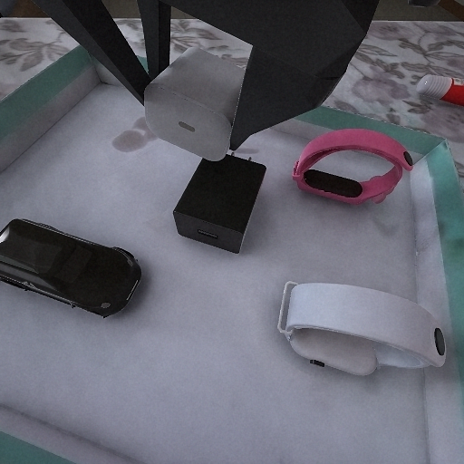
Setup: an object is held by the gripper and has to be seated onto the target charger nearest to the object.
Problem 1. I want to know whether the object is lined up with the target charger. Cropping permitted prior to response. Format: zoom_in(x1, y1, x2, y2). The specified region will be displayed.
zoom_in(90, 50, 310, 270)
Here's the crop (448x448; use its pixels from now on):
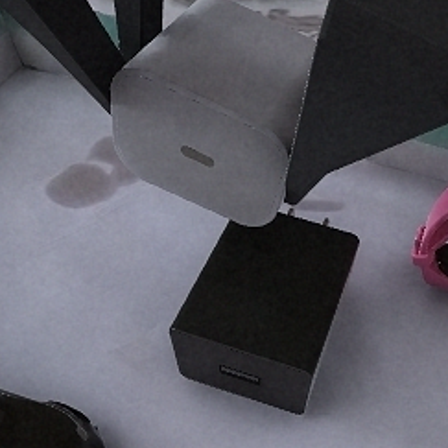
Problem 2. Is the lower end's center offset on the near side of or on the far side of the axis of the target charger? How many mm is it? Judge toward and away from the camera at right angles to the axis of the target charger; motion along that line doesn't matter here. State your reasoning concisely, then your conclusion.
Lower end at (223, 158), target charger at (271, 277)
Gap along the axis ≈ 17.0 mm
Pushed straight on, it lands at (226, 205)
Its miss has a component of 70.7 px to the far side
Scale that way ≈ 2.5 px/mm
Offset = 70.7 / 2.5 = 28.3 mm
Final answer: 28.3 mm to the far side
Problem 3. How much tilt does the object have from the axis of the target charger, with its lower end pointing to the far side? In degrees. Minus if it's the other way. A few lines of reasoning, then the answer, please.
Lower end at (223, 158)
20 mm back along its center line: (235, 88)
If it were straight, that would be at (219, 86)
The difference has a component of 0.0 px to the far side
At about 2.43 px/mm, that's 0.0 / 2.43 = 0.0 mm
Its upper end leans asin(0.0 / 20) = 0° that way
Final answer: 0
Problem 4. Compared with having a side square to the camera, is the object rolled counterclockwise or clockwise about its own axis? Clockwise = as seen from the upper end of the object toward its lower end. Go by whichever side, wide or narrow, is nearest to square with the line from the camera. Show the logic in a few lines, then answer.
Across its lower end, its midline runs from (164, 131) to (280, 184)
Square to the camera, that would run from (159, 141) to (283, 173)
So it's rolled about 16° clockwise
Final answer: clockwise
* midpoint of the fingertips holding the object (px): (219, 150)
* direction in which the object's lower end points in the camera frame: [-0.26, 0.47, 0.84]
